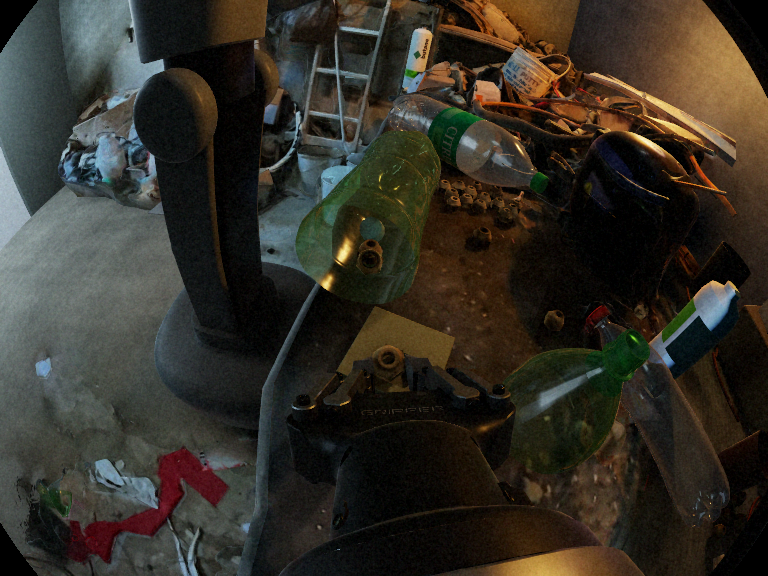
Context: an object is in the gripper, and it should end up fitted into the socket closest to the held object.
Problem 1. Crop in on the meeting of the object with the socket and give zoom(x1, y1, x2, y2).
zoom(330, 330, 430, 430)
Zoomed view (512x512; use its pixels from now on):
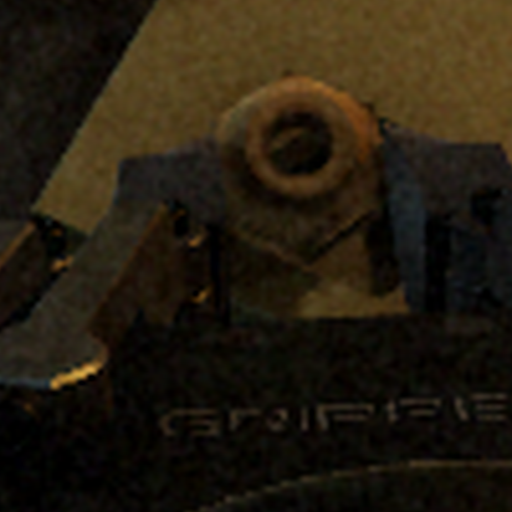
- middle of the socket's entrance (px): (363, 199)
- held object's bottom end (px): (296, 179)
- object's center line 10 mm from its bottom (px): (298, 160)
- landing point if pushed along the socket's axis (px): (294, 190)
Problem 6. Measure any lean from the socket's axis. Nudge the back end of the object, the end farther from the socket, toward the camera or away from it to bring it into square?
Away from it
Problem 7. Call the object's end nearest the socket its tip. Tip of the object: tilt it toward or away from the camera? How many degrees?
Toward, 13°
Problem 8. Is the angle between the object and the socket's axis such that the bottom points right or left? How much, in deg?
2° right
